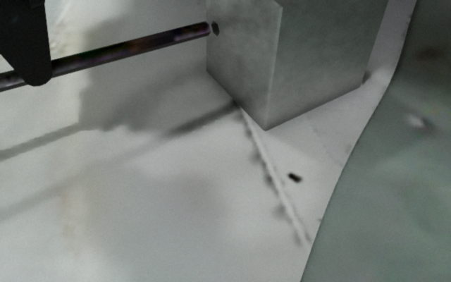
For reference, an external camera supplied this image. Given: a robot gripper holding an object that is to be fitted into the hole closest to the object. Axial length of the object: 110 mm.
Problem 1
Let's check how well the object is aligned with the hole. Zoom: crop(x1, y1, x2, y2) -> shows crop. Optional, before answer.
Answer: crop(140, 0, 240, 100)
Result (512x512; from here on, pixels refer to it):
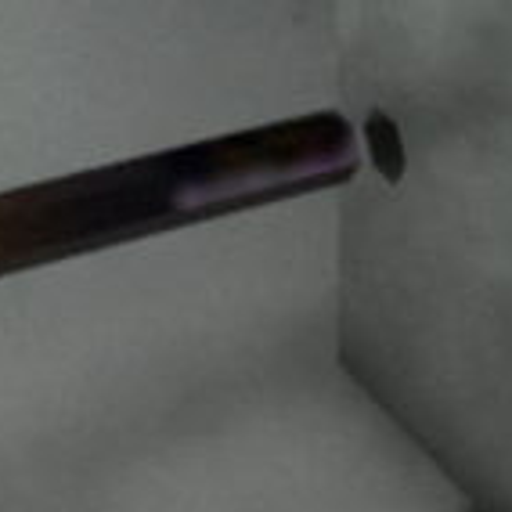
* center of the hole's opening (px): (384, 145)
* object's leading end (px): (341, 144)
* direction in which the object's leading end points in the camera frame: [0.83, -0.34, 0.44]
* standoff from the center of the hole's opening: 4.1 mm
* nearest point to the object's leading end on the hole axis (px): (339, 160)
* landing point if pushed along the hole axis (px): (387, 129)
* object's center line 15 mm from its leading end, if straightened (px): (165, 203)

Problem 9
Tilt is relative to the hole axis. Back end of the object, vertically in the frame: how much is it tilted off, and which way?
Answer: 3°, up

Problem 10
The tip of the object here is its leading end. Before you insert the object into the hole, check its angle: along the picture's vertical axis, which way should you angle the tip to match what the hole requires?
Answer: Up

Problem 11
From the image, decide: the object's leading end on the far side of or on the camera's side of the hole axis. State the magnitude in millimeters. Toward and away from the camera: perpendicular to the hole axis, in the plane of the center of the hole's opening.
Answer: 1.3 mm to the camera's side

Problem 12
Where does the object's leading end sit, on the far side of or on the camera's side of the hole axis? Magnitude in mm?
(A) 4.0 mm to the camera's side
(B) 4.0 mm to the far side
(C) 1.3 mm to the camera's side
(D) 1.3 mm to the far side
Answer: C

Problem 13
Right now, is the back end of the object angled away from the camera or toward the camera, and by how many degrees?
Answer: Toward the camera, 3 degrees

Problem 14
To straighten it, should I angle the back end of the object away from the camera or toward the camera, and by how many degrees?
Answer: Away from the camera, 3 degrees

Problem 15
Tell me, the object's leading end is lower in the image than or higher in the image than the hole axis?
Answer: higher

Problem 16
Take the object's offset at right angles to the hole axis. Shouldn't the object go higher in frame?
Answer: No
